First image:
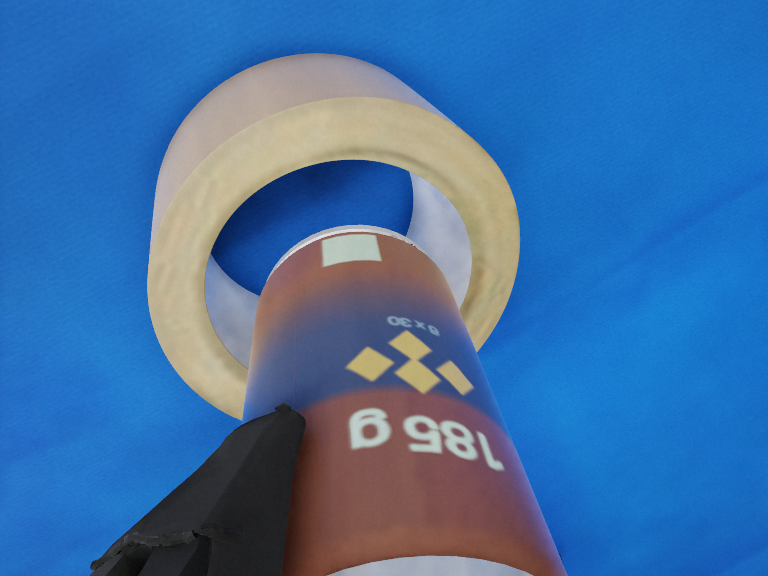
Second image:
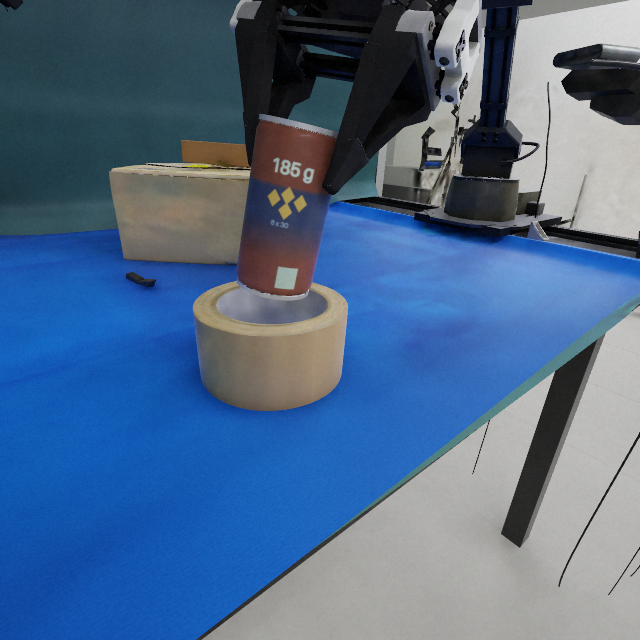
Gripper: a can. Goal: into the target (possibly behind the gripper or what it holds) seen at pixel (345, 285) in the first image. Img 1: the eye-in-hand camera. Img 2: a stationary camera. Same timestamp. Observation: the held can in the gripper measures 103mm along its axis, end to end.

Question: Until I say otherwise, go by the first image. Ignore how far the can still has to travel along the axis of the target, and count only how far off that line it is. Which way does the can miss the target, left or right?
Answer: left
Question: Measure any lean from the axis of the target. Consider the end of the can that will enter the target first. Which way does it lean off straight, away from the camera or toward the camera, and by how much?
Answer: Away from the camera, 5.3°
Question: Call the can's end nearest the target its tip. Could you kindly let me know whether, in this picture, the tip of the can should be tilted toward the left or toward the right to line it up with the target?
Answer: The tip should be tilted toward the left.
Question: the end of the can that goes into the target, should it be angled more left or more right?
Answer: left
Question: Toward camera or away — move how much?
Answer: 1 mm toward the camera.
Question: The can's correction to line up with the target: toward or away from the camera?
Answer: Toward
